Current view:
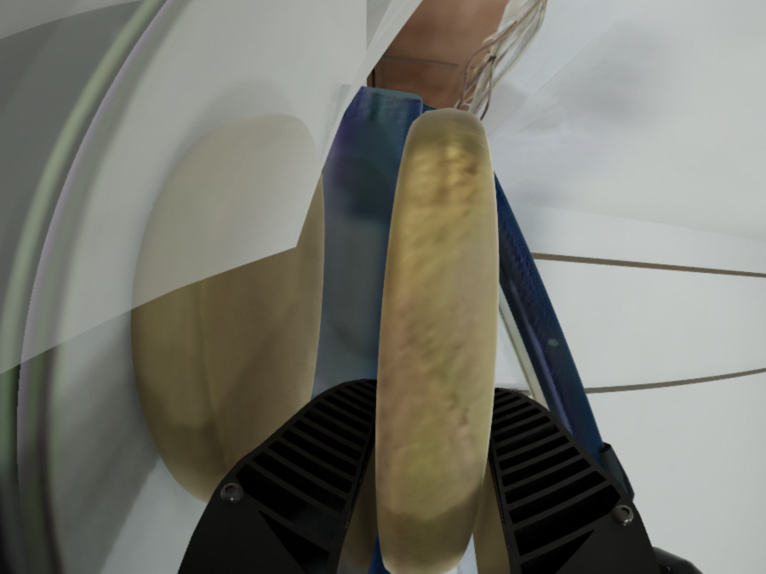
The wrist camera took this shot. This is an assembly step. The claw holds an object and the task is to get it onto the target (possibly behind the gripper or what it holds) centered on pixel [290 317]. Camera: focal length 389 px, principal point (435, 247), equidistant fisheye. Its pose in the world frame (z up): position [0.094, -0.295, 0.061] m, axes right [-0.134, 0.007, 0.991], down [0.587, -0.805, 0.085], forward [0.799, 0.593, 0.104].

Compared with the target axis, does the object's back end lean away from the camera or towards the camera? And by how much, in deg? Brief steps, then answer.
If it were straight, the object would be seen about 93° from end-on
It's seen about 87° from end-on
Its back end leans 93 - 87 = 6° towards the camera, so its leading end points away from the camera
=> towards, 6°
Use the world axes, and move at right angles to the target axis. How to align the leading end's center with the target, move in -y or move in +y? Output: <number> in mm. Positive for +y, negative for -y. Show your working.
Move down in the image ≈ -5.4 mm, along [0.40, -0.92, 0.00]
Move away from the camera ≈ 20.4 mm, along [0.92, 0.40, 0.00]
y: -5.4 × -0.92 + 20.4 × 0.4 = 13.1 mm
=> 13.1
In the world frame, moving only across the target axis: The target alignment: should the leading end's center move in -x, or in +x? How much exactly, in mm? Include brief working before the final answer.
Move down in the image ≈ -5.4 mm, along [0.40, -0.92, 0.00]
Move away from the camera ≈ 20.4 mm, along [0.92, 0.40, 0.00]
x: -5.4 × 0.4 + 20.4 × 0.92 = 16.6 mm
=> +x, 16.6 mm
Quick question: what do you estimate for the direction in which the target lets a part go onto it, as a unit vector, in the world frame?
[0.00, 0.00, -1.00]
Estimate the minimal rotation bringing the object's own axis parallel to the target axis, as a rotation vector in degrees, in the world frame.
[-2, 6, 0]
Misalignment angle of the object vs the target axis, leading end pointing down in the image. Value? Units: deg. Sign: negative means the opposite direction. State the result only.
0
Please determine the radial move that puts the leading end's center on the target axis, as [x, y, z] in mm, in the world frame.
[16.6, 13.1, 0.0]
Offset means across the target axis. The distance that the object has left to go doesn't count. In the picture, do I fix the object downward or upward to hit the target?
Fix it upward in the picture.
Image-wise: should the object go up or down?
Up
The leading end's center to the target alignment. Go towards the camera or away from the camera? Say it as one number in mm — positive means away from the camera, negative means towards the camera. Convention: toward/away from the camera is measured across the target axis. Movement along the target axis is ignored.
20.4
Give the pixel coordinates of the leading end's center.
(406, 343)
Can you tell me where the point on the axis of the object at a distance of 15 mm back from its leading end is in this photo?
(452, 346)
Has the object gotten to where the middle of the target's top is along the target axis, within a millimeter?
no
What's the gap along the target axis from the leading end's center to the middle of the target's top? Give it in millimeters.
44.0 mm
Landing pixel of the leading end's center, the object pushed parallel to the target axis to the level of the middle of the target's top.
(274, 330)
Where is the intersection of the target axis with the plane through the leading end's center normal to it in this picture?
(405, 327)
